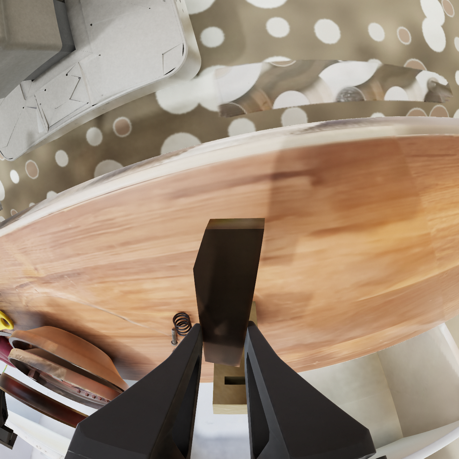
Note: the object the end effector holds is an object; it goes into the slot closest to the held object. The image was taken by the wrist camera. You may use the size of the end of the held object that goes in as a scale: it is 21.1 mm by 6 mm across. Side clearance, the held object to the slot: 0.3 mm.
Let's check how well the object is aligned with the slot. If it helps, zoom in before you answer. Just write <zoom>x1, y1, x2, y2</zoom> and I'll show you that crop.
<zoom>140, 290, 280, 430</zoom>
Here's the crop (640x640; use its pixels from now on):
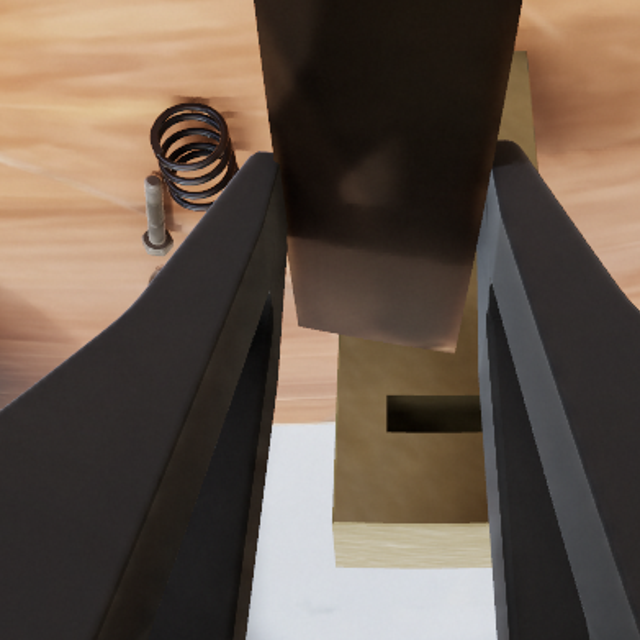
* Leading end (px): [380, 322]
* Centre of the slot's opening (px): [455, 413]
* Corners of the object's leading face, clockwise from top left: [308, 289], [460, 314], [454, 353], [298, 328]
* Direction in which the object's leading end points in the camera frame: [-0.04, 0.83, 0.56]
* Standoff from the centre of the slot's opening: 34 mm
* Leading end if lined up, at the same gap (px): [476, 337]
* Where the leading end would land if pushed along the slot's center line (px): [375, 400]
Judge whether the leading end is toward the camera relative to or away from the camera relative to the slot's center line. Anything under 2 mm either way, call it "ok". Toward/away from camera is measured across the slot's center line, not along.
ok
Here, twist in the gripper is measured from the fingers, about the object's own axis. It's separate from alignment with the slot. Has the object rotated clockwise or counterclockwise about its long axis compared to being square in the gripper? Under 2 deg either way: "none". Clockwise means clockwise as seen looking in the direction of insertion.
Clockwise
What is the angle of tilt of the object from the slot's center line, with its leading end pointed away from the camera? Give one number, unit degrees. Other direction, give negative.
-1
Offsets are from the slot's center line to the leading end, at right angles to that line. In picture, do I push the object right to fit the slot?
Yes
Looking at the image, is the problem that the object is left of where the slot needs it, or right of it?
It's left of it.
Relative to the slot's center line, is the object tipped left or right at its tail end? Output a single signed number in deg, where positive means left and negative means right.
1
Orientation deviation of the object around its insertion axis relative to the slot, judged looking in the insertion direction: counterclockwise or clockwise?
clockwise
